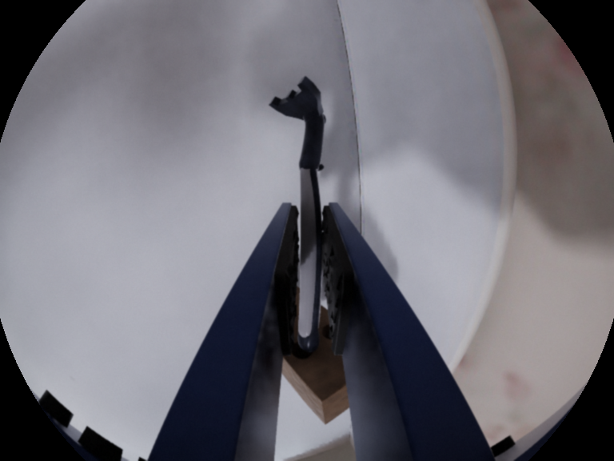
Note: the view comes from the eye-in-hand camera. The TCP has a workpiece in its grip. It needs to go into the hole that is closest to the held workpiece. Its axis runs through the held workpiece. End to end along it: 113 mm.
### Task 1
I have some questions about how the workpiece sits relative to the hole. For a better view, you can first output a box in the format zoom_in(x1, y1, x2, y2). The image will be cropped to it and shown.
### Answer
zoom_in(240, 260, 360, 380)
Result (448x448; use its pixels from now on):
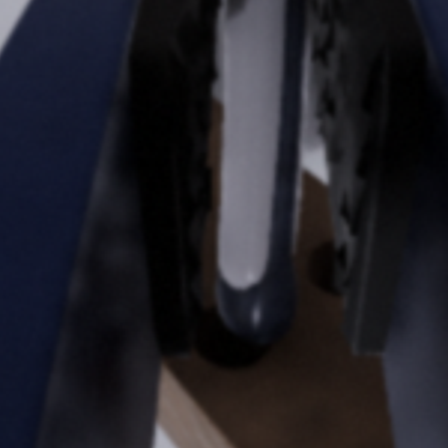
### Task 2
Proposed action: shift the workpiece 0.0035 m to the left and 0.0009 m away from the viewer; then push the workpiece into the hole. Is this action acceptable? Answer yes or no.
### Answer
No. Swing the workpiece's tail end 8 degrees to the left and 12 degrees toward the viewer, pivoting on its leading end. Then make that move, and guide it straight in.
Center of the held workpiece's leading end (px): [257, 327]
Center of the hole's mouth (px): [230, 334]
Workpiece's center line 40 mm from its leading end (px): [259, 35]
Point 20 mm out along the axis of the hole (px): [209, 229]
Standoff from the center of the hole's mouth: 0.0018 m
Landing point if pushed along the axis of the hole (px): [258, 335]
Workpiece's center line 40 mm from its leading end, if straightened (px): [216, 74]
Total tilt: 14 degrees
